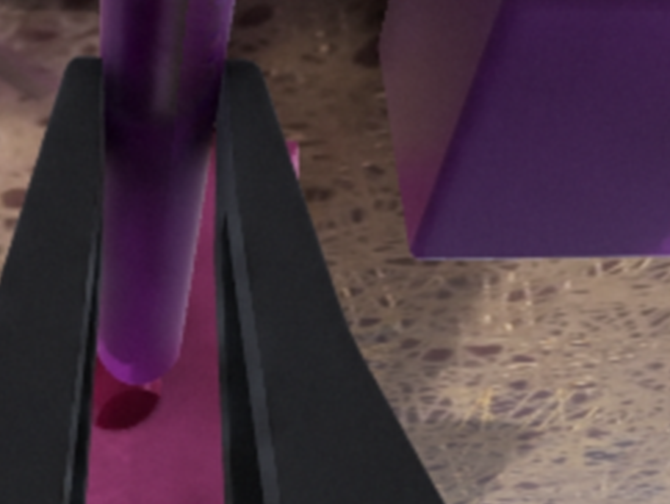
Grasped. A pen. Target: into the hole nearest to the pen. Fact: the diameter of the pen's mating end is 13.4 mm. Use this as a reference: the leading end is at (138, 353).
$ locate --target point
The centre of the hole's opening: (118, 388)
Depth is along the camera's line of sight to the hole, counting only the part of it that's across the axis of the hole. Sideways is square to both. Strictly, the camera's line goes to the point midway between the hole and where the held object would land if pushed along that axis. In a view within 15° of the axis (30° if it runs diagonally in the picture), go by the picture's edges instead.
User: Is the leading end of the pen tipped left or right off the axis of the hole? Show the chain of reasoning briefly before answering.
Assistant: Leading end at (138, 353)
50 mm back along its center line: (152, 189)
If it were straight, that would be at (80, 187)
The difference has a component of 65.3 px right
At about 8.09 px/mm, that's 65.3 / 8.09 = 8.1 mm
Its tail end leans asin(8.1 / 50) = 9° that way, so its leading end points left
Answer: left
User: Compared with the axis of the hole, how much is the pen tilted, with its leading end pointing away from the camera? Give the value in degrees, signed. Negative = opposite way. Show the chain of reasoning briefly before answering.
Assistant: Leading end at (138, 353)
50 mm back along its center line: (152, 189)
If it were straight, that would be at (80, 187)
The difference has a component of 23.7 px towards the camera
At about 6.7 px/mm, that's 23.7 / 6.7 = 3.5 mm
Its tail end leans asin(3.5 / 50) = 4° that way, so its leading end points away from the camera
Answer: 4
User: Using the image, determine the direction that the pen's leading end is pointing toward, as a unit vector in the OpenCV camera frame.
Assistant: [-0.10, 0.56, 0.82]
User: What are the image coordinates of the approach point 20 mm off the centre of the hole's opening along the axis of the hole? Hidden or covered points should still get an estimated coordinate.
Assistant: (97, 338)
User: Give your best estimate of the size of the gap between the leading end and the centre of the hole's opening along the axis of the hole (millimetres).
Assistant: 11.4 mm
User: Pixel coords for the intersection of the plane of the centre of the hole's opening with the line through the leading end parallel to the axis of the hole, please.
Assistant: (147, 380)
